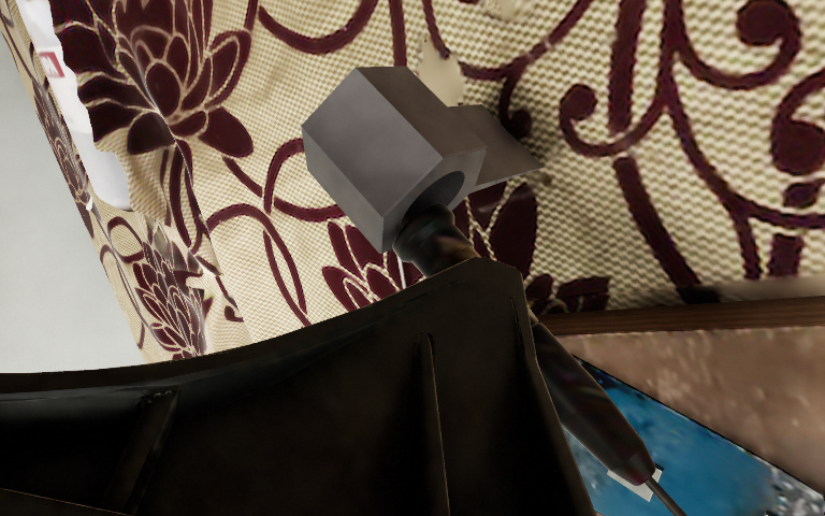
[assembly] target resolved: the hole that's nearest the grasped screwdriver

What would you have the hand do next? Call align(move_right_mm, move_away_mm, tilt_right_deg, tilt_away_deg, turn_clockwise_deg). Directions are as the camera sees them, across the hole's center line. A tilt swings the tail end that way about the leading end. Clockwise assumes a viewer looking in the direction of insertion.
align(7.1, 0.3, 0, 0, 0)
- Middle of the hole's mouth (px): (433, 202)
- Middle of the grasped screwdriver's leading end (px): (418, 226)
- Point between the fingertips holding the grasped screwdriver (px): (451, 278)
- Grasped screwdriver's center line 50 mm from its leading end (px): (555, 377)
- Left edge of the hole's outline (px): (402, 230)
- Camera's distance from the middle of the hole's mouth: 14.7 cm
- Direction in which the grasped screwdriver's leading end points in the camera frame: [-0.64, -0.72, 0.28]
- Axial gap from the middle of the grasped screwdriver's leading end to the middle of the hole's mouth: 2.2 mm
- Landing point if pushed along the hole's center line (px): (412, 220)
